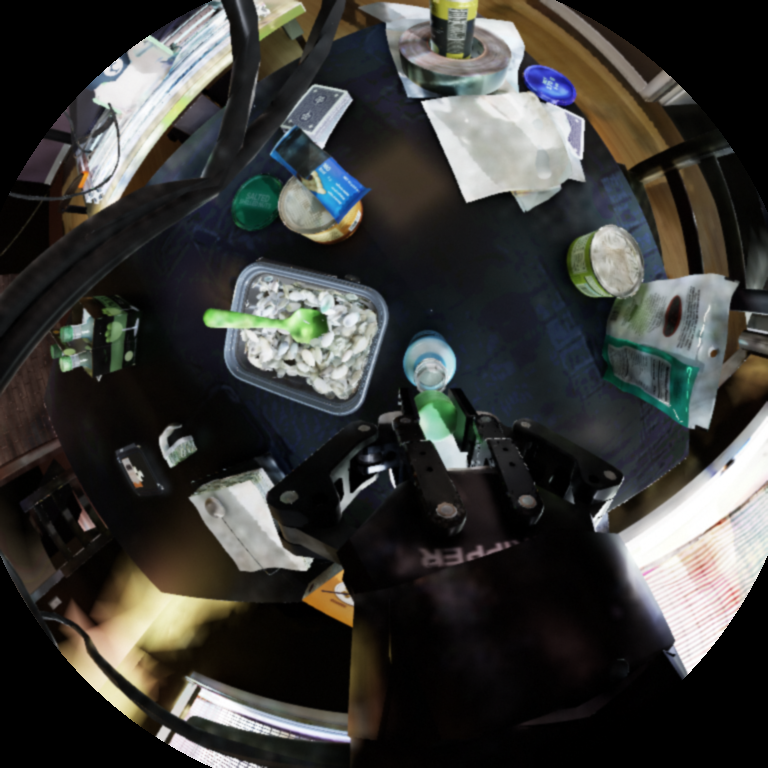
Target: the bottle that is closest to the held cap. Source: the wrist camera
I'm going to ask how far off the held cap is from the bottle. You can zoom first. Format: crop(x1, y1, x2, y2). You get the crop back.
crop(380, 330, 490, 440)
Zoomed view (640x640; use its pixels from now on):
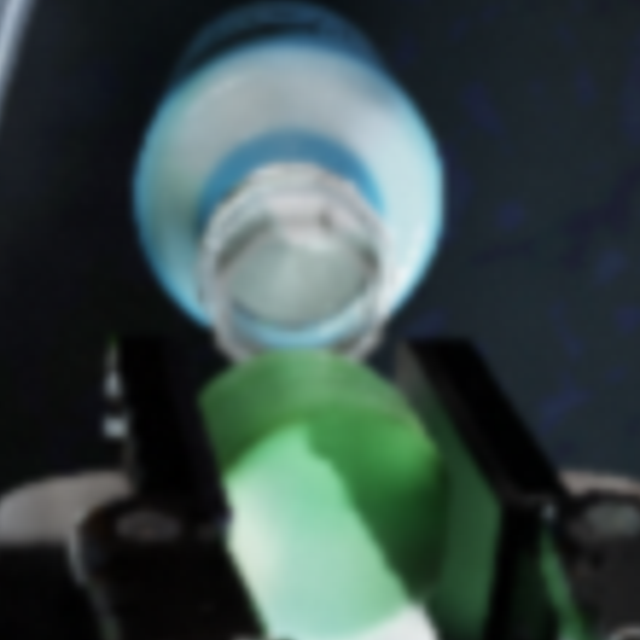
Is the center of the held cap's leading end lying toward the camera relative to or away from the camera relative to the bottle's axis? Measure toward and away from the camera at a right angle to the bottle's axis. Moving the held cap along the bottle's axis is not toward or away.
Away
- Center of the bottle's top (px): [298, 310]
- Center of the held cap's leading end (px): [292, 464]
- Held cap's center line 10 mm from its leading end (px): [311, 501]
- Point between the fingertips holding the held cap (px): [286, 424]
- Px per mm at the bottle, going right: 8.6
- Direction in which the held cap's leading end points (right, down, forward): [-0.03, -0.27, 0.96]
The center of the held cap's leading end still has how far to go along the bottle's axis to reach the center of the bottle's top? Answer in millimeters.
Unclear when looking along the axis: probably 19 to 40 mm. A look from the side would help.
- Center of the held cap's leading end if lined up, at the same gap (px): [304, 385]
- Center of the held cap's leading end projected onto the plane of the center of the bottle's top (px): [289, 379]
